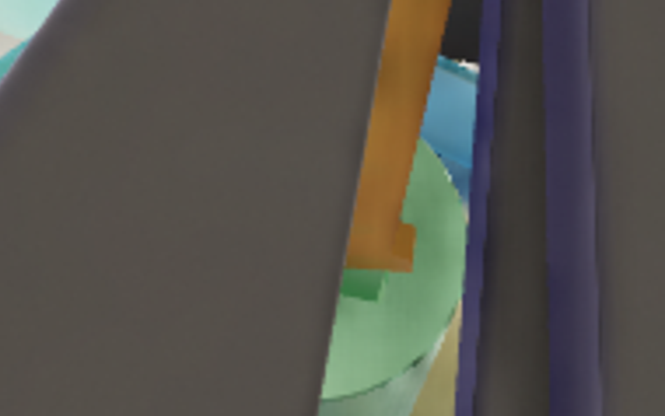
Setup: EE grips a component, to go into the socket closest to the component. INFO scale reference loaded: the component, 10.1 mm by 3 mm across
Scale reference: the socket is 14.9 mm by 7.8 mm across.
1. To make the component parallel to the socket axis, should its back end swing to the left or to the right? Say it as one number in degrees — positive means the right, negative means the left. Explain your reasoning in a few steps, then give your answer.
Bottom at (353, 251)
50 mm back along its center line: (392, 23)
If it were straight, that would be at (412, 27)
The difference has a component of 20.6 px to the left
At about 16.03 px/mm, that's 20.6 / 16.03 = 1.3 mm
Its back end leans asin(1.3 / 50) = 1° that way, so its bottom points to the right
So: 1

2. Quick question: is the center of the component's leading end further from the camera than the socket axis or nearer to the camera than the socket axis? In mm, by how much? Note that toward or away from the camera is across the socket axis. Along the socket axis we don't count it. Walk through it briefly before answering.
Bottom at (353, 251), socket at (306, 241)
Gap along the axis ≈ 6.2 mm
Pushed straight in, it lands at (348, 271)
Its miss has a component of 19.9 px nearer to the camera
Scale that way ≈ 11.37 px/mm
Offset = 19.9 / 11.37 = 1.8 mm
So: Nearer, 1.8 mm

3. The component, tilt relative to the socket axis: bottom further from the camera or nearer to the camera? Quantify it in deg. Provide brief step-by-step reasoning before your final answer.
Bottom at (353, 251)
50 mm back along its center line: (392, 23)
If it were straight, that would be at (412, 27)
The difference has a component of 0.4 px nearer to the camera
At about 14.84 px/mm, that's 0.4 / 14.84 = 0.0 mm
Its back end leans asin(0.0 / 50) = 0° that way
So: 0 deg

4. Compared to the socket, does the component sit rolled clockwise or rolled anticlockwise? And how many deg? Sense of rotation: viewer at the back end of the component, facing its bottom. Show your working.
Across its bottom, its midline runs from (292, 246) to (413, 255)
Matched to the socket, that would run from (294, 237) to (412, 264)
So it's rolled about 9° anticlockwise
So: Anticlockwise, 9 deg
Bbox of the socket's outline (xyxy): [210, 178, 402, 304]
